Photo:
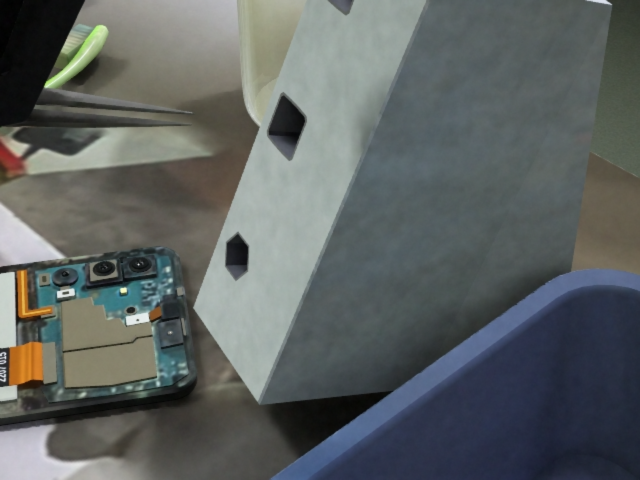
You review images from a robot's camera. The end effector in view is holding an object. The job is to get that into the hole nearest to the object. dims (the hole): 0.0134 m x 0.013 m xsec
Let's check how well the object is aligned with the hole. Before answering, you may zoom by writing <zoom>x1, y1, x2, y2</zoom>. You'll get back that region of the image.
<zoom>50, 0, 380, 330</zoom>
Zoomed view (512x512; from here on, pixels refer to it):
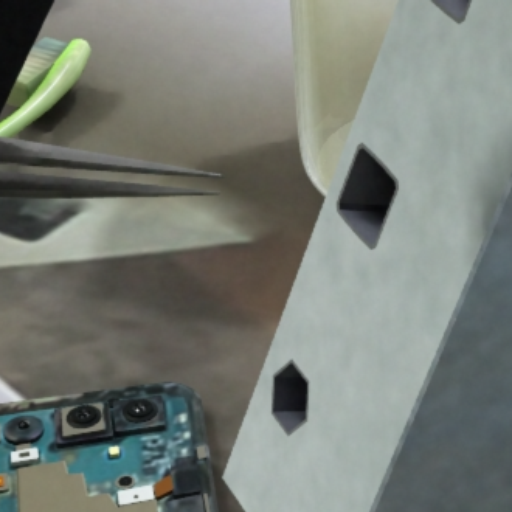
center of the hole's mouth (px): (366, 196)
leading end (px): (221, 185)
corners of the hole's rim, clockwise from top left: (360, 144), (397, 183), (372, 248), (336, 208)
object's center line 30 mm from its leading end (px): (56, 171)
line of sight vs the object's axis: 57°
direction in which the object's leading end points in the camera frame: [0.77, 0.00, 0.63]
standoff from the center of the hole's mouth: 31 mm
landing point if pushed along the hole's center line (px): (375, 194)
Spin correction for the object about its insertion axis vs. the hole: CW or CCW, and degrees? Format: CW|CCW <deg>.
CW 5
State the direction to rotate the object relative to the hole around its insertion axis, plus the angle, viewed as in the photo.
clockwise, 5°
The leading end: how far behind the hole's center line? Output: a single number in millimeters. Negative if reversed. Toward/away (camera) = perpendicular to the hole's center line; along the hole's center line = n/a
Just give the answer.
-3
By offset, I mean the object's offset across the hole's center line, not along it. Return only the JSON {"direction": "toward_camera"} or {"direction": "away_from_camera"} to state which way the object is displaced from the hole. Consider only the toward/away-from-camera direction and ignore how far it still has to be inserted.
{"direction": "toward_camera"}
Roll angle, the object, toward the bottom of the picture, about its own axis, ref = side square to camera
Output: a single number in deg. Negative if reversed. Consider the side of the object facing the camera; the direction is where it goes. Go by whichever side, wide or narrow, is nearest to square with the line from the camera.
23
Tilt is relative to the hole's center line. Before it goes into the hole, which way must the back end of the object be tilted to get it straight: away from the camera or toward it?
The back end must be tilted 3° away from the camera.
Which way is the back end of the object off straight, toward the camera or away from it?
Toward the camera, by 3°.
